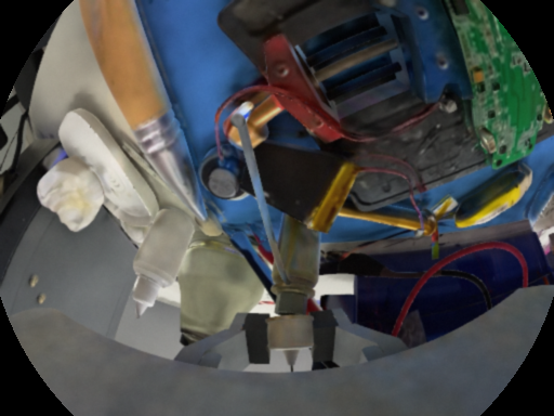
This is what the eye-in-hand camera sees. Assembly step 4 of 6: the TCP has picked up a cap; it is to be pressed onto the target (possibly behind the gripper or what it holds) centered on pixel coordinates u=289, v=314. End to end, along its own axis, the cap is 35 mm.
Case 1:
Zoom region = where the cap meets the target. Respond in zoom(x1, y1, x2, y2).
zoom(240, 290, 350, 400)
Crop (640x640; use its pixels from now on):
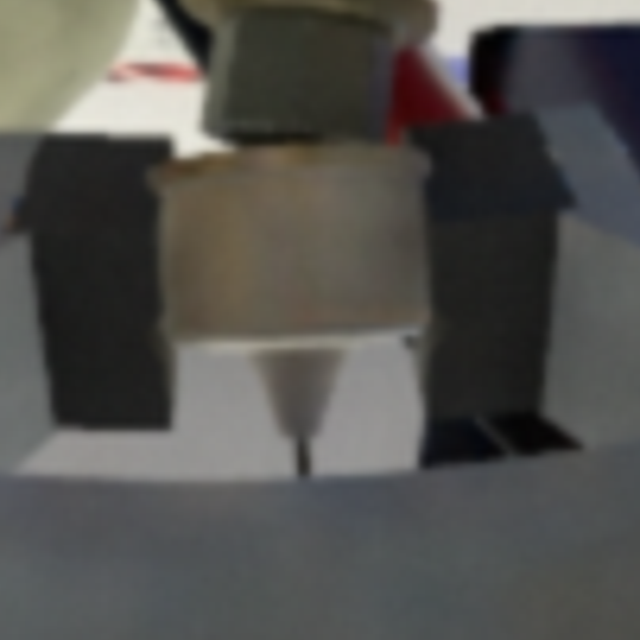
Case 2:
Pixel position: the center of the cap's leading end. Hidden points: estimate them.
[289, 171]
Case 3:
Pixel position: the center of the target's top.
[291, 143]
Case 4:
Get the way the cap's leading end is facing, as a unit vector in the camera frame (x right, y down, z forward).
[-0.02, -0.74, 0.67]
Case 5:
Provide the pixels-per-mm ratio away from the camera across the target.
2.3
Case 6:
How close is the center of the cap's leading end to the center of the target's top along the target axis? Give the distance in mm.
2.8 mm
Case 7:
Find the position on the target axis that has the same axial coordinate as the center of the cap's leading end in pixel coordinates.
[286, 179]
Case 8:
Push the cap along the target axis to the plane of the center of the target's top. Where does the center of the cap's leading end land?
[294, 133]
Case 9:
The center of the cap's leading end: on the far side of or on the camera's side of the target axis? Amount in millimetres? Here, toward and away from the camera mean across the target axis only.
Hard to tell from this view: somewhere between 10.0 mm to the camera's side and 2.0 mm to the far side. I'd look again from closer, or from another side.
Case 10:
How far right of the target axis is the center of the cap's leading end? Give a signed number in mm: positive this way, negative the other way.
0.1
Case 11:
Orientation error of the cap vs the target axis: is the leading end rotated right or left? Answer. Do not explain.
left
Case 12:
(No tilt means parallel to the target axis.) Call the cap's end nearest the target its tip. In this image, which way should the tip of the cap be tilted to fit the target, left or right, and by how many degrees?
Right, 10 degrees
